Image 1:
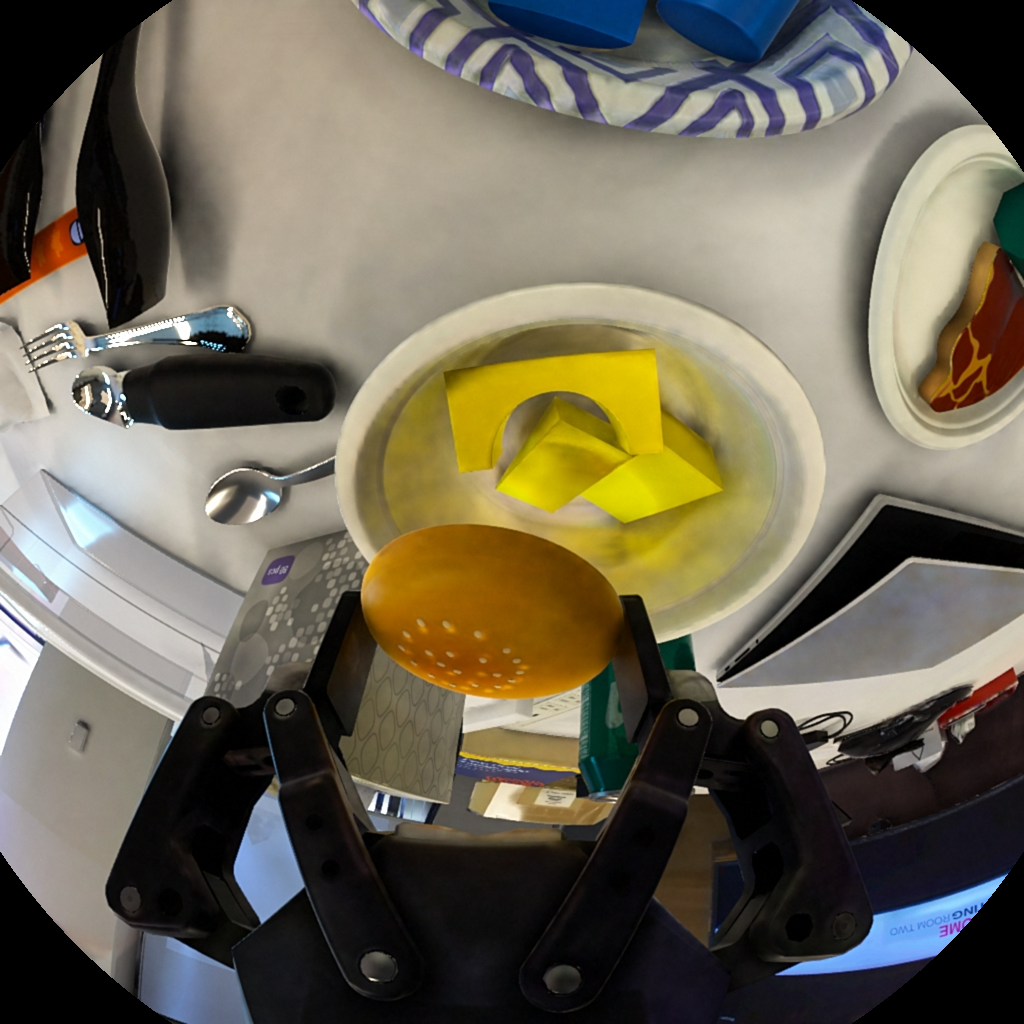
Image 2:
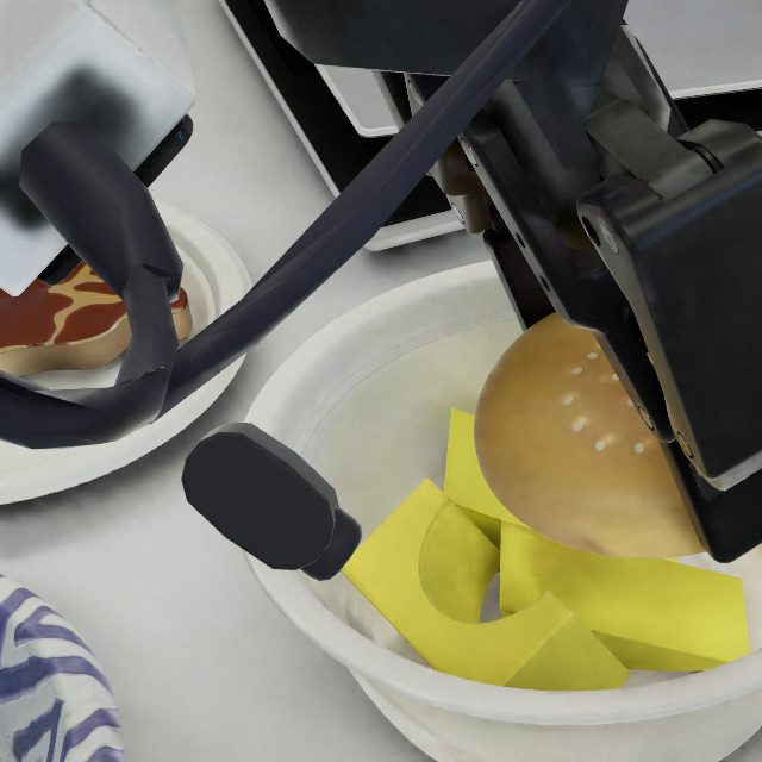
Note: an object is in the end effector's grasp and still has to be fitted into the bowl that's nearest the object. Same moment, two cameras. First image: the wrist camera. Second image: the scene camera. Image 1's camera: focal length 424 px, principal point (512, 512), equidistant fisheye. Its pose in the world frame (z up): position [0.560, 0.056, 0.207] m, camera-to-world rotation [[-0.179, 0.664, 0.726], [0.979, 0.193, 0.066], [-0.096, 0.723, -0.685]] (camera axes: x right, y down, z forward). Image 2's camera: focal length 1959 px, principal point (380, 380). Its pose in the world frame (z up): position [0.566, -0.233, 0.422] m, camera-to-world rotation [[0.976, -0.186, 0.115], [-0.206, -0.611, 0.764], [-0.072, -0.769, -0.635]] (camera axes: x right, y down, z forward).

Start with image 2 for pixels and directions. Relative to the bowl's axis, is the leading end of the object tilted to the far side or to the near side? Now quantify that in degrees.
1° to the far side
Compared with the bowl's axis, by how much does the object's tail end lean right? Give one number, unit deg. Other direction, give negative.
-2
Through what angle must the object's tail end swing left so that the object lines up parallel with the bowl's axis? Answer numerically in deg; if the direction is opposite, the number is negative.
-2
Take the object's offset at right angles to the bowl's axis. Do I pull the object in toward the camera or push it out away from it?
Push it out away from the camera, 18.6 mm.
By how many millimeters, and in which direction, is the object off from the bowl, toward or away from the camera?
18.6 mm toward the camera
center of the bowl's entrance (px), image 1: (582, 541)
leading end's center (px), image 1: (491, 613)
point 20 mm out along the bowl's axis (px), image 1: (582, 597)
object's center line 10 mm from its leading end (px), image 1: (487, 643)
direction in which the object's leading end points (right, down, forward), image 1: [0.10, -0.69, 0.72]
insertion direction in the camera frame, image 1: [0.10, -0.72, 0.68]
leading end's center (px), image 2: (653, 433)
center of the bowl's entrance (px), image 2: (567, 454)
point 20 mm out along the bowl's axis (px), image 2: (566, 387)
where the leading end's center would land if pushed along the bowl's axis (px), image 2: (651, 512)
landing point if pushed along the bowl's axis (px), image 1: (500, 551)
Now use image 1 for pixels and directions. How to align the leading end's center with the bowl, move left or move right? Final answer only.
right
